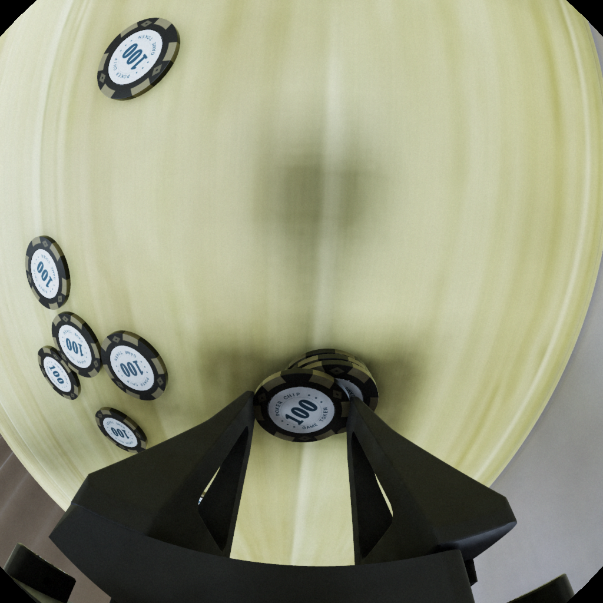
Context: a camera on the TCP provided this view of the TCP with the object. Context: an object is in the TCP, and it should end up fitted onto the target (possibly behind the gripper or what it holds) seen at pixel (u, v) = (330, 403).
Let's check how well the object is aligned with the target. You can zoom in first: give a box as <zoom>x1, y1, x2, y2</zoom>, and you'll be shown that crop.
<zoom>150, 230, 410, 490</zoom>
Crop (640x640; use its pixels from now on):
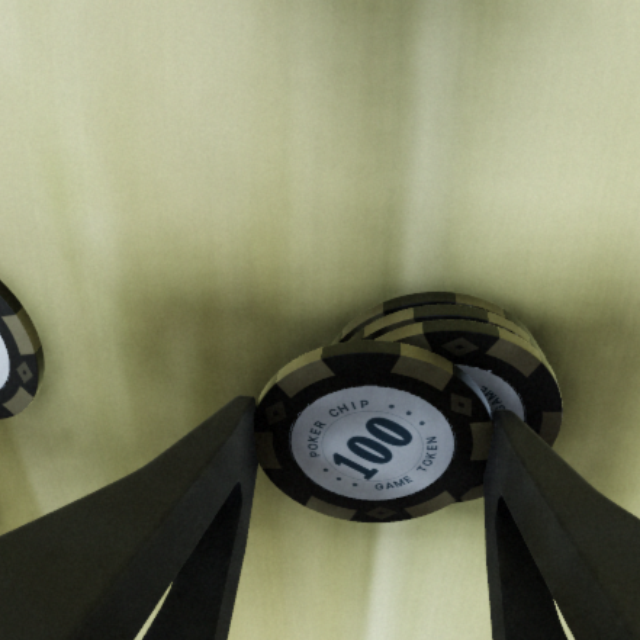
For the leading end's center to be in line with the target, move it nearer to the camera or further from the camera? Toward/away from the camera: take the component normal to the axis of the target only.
nearer
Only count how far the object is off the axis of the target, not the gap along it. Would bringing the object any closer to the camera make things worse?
No
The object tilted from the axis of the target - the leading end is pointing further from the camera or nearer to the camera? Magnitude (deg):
0°
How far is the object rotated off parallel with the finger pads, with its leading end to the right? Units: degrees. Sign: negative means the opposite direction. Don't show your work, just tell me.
0
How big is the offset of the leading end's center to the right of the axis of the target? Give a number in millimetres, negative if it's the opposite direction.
-12.2
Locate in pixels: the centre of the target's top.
(445, 427)
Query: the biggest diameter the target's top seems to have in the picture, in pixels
238 px
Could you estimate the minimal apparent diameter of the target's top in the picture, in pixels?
173 px
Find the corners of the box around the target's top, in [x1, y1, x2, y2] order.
[326, 330, 563, 504]
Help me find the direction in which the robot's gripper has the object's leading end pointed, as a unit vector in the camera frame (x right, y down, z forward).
[0.03, -0.37, 0.93]
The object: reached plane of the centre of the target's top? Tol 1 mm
yes
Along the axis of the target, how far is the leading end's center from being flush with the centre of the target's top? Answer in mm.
0.7 mm
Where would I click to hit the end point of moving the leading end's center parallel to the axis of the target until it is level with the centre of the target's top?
(373, 432)
